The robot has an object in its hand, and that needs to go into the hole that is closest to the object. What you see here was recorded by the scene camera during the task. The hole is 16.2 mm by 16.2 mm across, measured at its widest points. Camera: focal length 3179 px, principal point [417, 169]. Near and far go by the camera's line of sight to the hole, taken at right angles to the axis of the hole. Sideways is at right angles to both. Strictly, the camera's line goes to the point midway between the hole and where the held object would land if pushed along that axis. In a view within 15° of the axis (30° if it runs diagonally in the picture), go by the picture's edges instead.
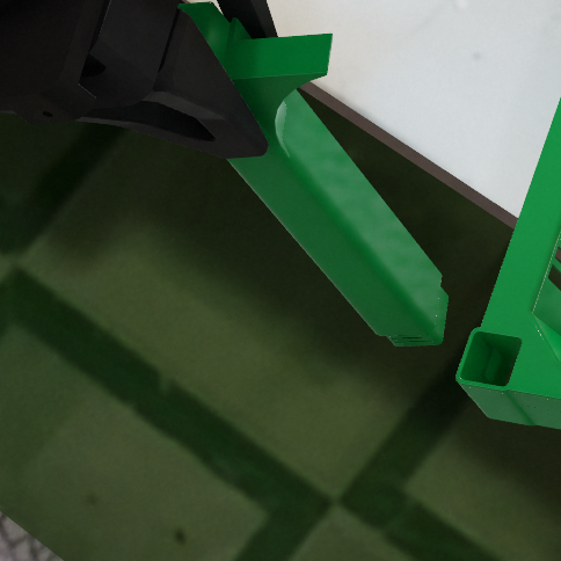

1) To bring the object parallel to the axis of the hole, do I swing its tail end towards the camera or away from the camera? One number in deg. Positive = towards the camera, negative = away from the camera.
-1
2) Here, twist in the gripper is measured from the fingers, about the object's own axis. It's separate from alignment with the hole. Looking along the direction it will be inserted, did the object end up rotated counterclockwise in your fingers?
Yes
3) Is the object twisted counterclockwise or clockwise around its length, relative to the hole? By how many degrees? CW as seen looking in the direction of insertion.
counterclockwise, 12°
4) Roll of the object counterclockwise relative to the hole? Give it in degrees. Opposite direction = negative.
+12
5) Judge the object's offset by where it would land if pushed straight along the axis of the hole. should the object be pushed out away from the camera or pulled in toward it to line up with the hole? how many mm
pulled in toward the camera, 6.7 mm
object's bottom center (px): [420, 321]
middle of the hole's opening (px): [491, 358]
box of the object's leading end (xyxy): [392, 296, 449, 347]
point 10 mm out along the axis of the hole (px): [479, 344]
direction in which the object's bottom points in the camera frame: [0.35, 0.46, 0.81]
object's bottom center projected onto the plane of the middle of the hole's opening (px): [455, 363]
